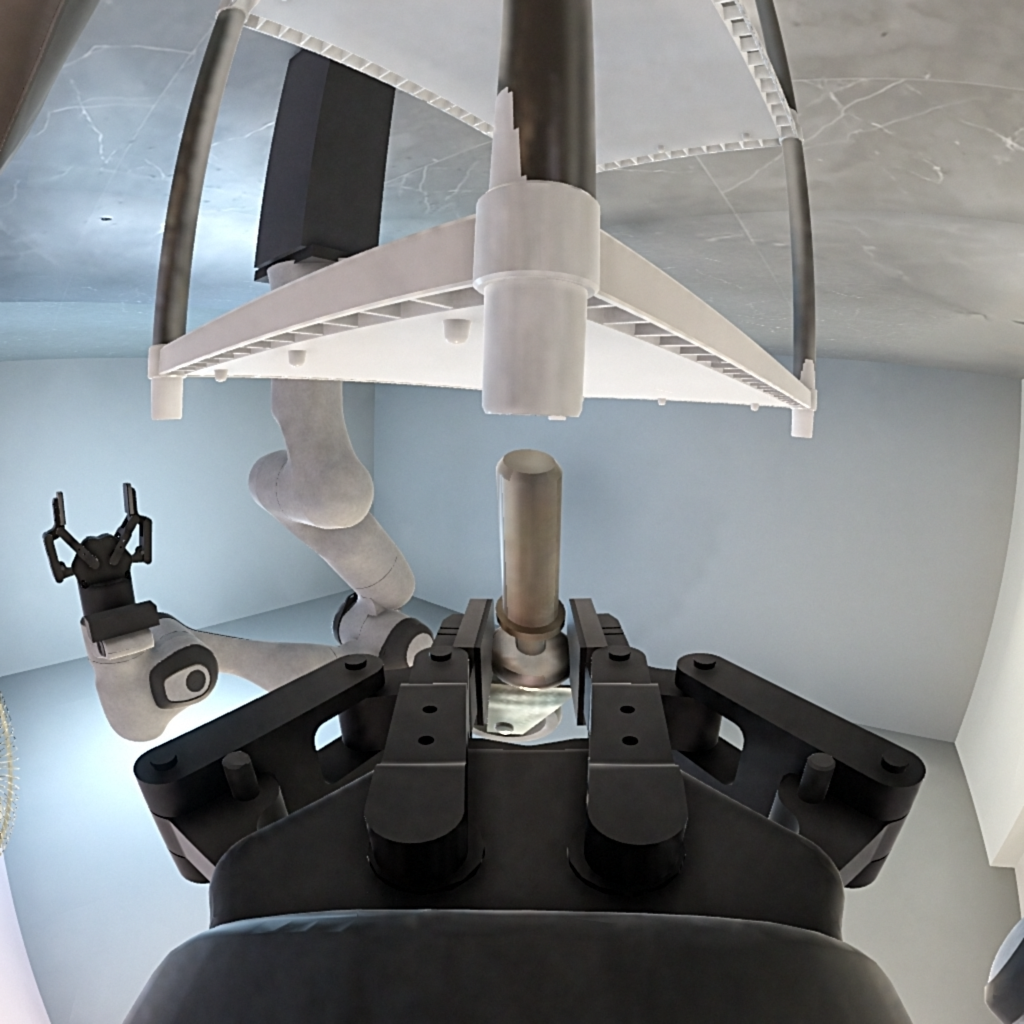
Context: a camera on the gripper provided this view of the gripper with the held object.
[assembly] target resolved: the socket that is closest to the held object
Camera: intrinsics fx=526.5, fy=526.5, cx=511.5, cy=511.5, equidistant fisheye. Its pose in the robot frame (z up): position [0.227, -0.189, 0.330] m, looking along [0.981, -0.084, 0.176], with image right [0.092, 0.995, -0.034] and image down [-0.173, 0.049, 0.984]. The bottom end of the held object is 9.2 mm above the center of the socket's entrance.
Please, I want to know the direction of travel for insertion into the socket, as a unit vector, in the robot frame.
[0.00, 0.00, -1.00]

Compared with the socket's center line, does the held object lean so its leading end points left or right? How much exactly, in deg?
0°

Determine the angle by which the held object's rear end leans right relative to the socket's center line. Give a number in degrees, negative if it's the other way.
0

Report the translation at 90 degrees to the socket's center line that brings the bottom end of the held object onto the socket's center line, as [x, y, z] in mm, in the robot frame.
[-0.4, 0.2, 0.0]

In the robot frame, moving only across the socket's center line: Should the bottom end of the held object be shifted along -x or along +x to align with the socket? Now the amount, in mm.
Can't tell exactly from this view: probably between 3 mm -x and 13 mm +x. I'd look again from closer, or from another side.

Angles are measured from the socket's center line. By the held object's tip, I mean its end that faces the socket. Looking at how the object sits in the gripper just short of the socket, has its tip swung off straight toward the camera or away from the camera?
Its tip has swung 29° toward the camera.

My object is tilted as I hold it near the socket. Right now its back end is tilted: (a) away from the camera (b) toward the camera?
a

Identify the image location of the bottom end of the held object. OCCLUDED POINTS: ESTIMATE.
(529, 460)

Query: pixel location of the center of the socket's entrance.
(531, 414)

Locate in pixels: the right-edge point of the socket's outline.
(569, 416)

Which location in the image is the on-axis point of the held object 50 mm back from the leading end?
(524, 617)

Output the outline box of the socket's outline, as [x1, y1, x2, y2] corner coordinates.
[494, 413, 569, 416]

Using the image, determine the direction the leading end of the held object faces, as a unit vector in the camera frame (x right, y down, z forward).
[0.00, -0.77, -0.63]

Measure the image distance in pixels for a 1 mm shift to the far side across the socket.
0.0

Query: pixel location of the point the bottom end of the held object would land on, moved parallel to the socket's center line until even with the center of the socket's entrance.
(530, 414)

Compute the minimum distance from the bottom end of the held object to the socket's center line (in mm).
0 mm
